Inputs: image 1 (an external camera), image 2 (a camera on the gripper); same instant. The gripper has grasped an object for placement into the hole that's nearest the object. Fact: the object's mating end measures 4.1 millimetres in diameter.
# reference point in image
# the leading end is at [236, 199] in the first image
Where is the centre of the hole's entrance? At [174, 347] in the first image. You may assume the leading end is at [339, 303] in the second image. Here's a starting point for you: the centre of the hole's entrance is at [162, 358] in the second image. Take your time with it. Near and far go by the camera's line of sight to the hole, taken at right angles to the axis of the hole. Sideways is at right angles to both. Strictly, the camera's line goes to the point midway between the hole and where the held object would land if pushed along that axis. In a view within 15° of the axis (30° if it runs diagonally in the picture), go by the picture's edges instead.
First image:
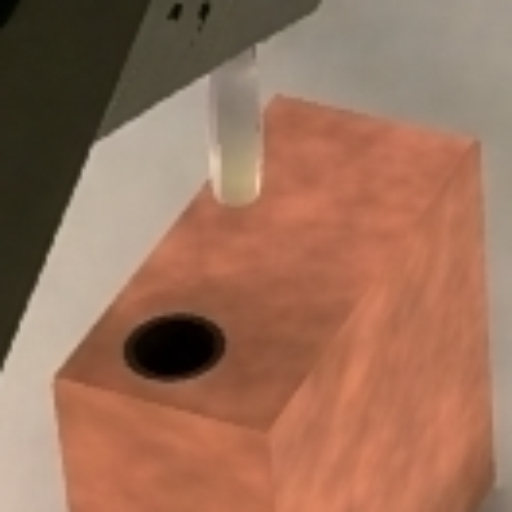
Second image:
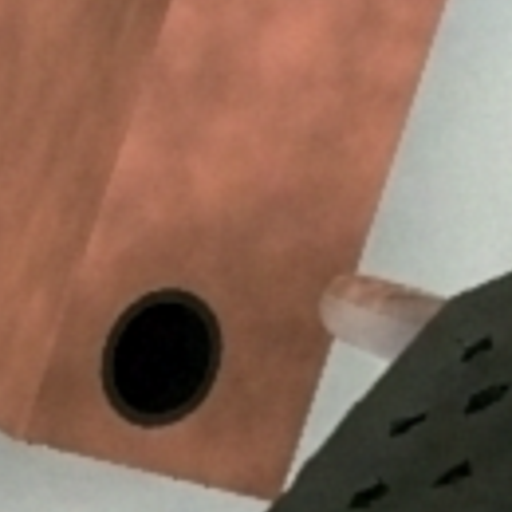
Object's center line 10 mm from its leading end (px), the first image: [235, 81]
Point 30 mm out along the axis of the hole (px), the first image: [139, 5]
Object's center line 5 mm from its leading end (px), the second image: [398, 321]
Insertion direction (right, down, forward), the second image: [-0.54, -0.12, 0.84]
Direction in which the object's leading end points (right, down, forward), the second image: [-0.58, -0.06, 0.81]
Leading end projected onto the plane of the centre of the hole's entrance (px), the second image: [240, 261]
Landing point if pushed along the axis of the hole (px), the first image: [245, 305]

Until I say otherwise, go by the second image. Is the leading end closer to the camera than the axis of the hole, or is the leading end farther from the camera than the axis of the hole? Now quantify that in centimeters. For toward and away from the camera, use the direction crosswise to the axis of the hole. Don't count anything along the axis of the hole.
0.20 cm farther

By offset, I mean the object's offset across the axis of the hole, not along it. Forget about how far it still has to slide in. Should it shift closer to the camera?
Yes

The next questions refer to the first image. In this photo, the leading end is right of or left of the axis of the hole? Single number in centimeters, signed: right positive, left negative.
0.55

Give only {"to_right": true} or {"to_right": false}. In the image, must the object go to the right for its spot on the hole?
{"to_right": false}

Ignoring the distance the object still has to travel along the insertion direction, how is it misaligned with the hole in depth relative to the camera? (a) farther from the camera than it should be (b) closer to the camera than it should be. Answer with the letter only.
a

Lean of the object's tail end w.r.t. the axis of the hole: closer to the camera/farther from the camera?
Farther

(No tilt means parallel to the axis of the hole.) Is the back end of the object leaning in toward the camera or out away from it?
away
